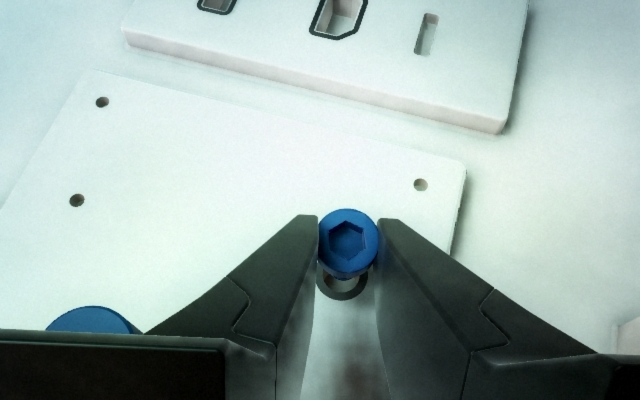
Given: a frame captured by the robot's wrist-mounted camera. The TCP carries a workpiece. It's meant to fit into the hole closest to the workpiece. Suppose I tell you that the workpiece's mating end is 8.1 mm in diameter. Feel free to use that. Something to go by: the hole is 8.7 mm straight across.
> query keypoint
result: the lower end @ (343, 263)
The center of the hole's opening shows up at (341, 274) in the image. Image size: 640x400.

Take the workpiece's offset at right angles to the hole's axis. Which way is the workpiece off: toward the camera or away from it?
Away from the camera, 2 mm.
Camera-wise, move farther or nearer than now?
Nearer
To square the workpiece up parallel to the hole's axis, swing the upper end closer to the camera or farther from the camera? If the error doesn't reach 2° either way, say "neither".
farther
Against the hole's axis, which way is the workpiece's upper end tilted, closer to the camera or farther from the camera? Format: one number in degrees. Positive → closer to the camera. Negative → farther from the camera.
10
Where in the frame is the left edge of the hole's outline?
(322, 272)
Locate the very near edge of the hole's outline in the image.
(339, 292)
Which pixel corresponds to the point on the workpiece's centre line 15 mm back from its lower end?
(345, 252)
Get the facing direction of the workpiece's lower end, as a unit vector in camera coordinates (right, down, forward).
[0.02, 0.27, 0.96]
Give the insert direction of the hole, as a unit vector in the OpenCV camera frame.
[0.00, 0.44, 0.90]
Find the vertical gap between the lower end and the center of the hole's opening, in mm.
1
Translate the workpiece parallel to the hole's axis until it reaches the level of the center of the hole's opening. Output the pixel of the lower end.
(343, 264)
